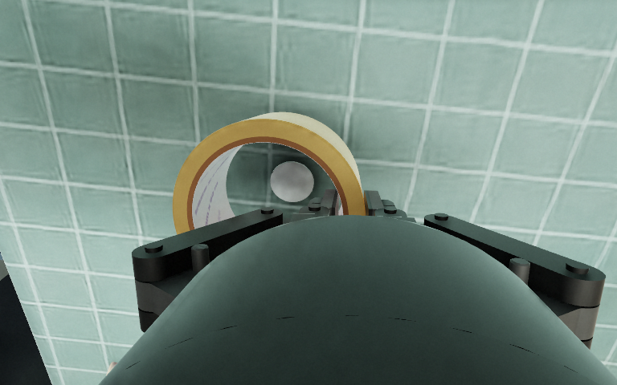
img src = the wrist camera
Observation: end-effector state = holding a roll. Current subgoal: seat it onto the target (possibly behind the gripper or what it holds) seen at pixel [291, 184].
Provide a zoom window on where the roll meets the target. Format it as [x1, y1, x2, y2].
[180, 0, 430, 250]
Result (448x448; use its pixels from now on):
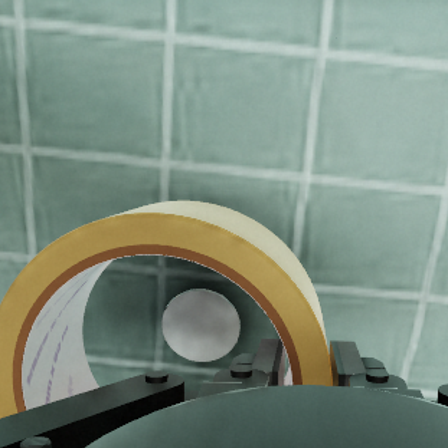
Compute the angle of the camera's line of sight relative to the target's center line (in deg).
25°
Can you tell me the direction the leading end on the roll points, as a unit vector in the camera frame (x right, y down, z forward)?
[0.09, -0.27, 0.96]
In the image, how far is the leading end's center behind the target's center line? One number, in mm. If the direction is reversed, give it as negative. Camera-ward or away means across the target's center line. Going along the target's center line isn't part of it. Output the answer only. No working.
-1
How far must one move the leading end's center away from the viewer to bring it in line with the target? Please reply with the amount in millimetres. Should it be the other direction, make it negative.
1
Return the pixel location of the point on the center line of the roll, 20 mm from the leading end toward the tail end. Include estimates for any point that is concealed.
(176, 355)
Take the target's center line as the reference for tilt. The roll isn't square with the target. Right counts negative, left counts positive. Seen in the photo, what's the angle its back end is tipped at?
4°
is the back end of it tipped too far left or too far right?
left
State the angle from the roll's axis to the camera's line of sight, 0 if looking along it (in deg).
18°
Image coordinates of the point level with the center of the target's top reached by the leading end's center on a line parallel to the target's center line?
(190, 325)
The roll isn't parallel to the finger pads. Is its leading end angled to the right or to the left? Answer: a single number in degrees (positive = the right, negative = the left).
-1
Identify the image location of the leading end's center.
(186, 339)
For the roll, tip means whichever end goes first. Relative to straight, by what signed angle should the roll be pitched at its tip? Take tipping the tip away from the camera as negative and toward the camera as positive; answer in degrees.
+10°
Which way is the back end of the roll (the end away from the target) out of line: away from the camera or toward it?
Toward it
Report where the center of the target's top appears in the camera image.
(199, 329)
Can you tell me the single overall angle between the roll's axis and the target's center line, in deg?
11°
